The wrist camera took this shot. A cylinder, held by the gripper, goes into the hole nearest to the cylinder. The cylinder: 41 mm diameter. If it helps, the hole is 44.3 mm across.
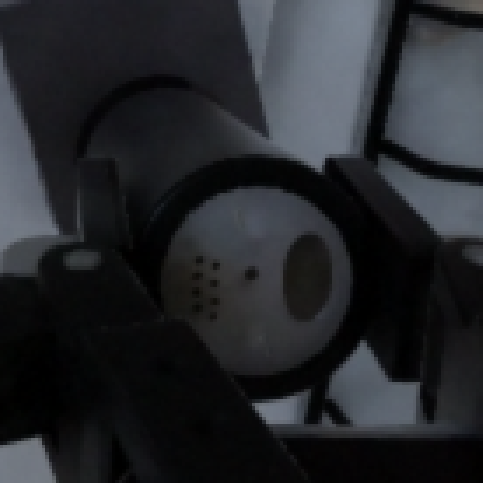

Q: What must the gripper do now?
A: Swing the cylinder's back end 7.3 degrees right and 8.8 degrees down in the image, pivoting on its leading end. Shift the cylinder 1.4 mm right and 1.5 mm down in the image. Then guide it straight in.
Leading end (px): [166, 168]
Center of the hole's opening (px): [157, 155]
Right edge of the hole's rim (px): [237, 152]
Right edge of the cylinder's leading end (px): [248, 167]
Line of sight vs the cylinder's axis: 13.4 degrees
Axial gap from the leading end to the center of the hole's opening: 14.2 mm
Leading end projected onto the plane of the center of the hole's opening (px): [152, 150]
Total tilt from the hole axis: 11.5 degrees
